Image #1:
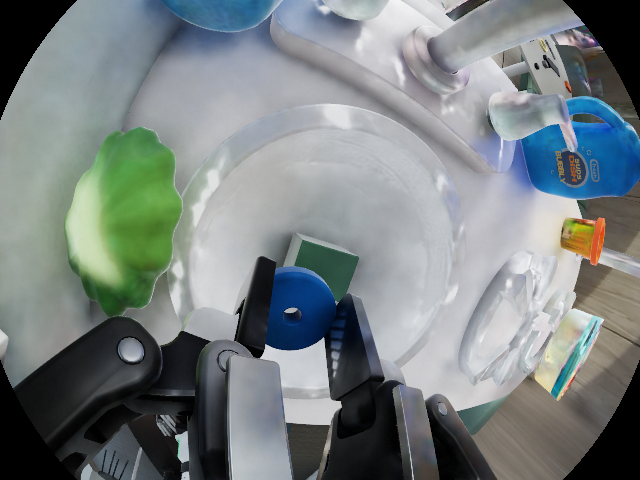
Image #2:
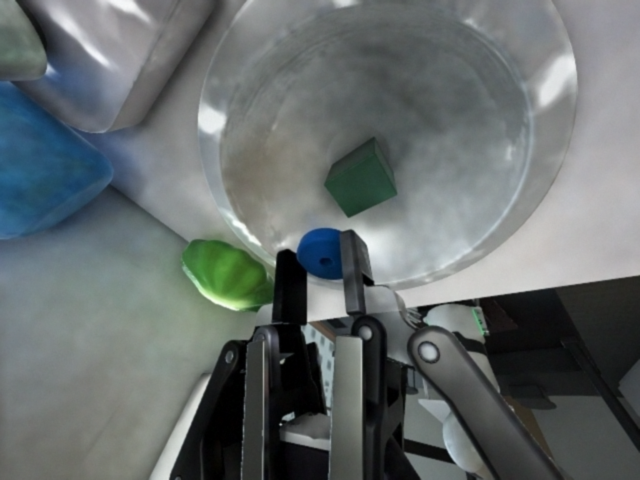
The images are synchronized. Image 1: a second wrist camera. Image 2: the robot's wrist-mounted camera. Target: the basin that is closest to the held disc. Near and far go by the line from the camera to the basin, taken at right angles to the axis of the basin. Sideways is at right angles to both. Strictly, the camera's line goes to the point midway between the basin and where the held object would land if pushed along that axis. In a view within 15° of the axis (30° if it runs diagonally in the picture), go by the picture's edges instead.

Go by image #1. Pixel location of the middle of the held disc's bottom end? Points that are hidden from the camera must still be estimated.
(289, 304)

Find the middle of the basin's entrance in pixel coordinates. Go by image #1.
(342, 283)

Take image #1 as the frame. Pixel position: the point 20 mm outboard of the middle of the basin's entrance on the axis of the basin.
(358, 302)

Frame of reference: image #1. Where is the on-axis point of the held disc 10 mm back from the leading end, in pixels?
(292, 316)

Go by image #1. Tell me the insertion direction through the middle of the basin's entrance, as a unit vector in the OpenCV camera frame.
[-0.23, -0.21, 0.95]

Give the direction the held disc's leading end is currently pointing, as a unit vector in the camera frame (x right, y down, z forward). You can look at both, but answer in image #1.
[-0.21, -0.20, 0.96]

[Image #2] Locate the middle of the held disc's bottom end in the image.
(329, 249)

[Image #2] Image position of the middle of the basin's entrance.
(353, 208)

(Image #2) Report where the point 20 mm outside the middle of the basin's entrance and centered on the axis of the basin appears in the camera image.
(352, 232)

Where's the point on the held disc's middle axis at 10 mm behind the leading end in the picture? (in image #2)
(326, 262)

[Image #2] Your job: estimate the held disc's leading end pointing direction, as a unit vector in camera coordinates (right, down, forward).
[0.18, -0.69, 0.70]

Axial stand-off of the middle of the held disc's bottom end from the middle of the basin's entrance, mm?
9.5 mm

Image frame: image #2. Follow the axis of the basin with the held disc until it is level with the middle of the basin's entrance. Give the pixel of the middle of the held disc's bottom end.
(331, 238)

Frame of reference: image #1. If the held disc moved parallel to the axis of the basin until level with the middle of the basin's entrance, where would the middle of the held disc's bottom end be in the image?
(287, 295)
